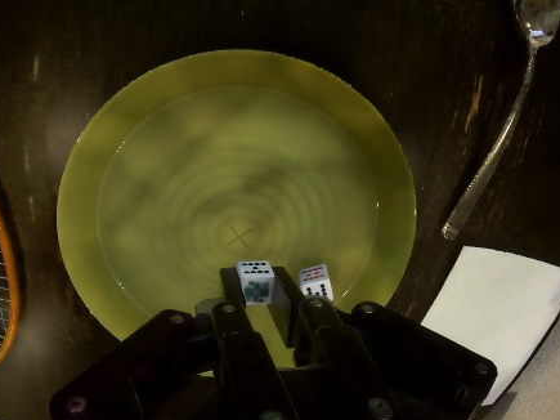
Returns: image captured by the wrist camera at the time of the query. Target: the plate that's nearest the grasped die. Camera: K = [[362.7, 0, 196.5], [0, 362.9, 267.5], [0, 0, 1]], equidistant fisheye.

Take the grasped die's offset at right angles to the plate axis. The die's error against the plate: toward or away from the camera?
Away
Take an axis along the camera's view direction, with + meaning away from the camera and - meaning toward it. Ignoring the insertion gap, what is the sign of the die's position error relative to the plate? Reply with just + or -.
+
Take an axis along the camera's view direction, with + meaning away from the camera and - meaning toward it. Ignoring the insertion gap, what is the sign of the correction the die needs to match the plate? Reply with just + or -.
-
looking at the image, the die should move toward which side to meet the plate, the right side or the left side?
the left side
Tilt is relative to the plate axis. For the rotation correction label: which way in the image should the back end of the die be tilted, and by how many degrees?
Left, 5°
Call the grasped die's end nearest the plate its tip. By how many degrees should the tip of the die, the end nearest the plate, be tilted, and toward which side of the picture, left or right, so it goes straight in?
5° to the right
